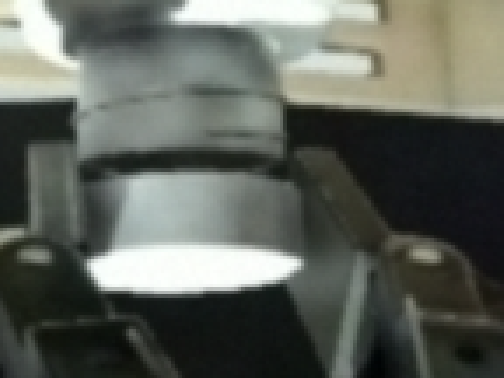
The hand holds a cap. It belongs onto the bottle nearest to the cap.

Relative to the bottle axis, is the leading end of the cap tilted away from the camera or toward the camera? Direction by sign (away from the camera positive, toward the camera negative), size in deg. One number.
8

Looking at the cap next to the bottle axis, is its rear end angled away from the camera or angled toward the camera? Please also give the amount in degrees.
Toward, 8°

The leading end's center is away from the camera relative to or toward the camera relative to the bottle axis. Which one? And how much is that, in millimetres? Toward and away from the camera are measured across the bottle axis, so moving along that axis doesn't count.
Unclear from this view: somewhere between 12.0 mm toward and 6.0 mm away. A closer look or another angle would help.

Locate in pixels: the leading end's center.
(181, 203)

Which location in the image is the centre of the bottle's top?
(181, 163)

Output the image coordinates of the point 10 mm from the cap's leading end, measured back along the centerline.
(182, 264)

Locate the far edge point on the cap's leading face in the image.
(181, 230)

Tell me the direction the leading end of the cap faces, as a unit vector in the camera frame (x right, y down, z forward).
[0.01, -0.98, 0.22]

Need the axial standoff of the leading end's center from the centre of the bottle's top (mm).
7.1 mm
